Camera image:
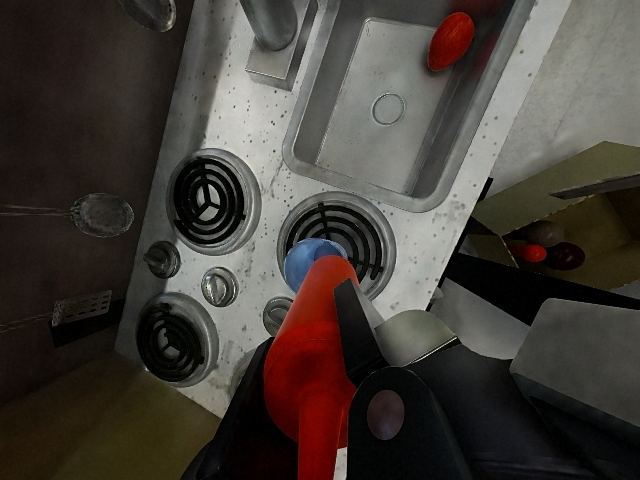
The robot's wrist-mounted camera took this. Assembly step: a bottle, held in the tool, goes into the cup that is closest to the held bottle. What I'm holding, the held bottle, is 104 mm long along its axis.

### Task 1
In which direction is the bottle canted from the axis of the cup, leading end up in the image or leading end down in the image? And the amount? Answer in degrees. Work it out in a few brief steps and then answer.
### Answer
Leading end at [331, 278]
50 mm back along its center line: [328, 317]
If it were straight, that would be at [313, 307]
The difference has a component of 9.3 px down in the image
At about 2.24 px/mm, that's 9.3 / 2.24 = 4.2 mm
Its tail end leans asin(4.2 / 50) = 5° that way, so its leading end points up in the image
Final answer: 5° up

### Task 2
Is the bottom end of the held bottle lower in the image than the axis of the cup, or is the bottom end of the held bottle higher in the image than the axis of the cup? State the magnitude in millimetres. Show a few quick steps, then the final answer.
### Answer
Leading end at [331, 278], cup at [314, 270]
Gap along the axis ≈ 5.5 mm
Pushed straight in, it lands at [332, 276]
Its miss has a component of 4.6 px down in the image
Scale that way ≈ 1.37 px/mm
Offset = 4.6 / 1.37 = 3.4 mm
Final answer: 3.4 mm lower

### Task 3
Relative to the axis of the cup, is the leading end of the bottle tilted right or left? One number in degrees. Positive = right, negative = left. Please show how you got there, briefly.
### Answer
Leading end at [331, 278]
50 mm back along its center line: [328, 317]
If it were straight, that would be at [313, 307]
The difference has a component of 14.4 px right
At about 2.26 px/mm, that's 14.4 / 2.26 = 6.4 mm
Its tail end leans asin(6.4 / 50) = 7° that way, so its leading end points left
Final answer: -7

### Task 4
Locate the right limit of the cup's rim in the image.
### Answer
[346, 272]

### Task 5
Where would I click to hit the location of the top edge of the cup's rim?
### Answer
[314, 238]

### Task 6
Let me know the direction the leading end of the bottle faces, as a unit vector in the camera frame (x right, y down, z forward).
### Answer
[0.09, -0.15, 0.98]

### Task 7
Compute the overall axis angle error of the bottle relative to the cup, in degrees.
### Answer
9
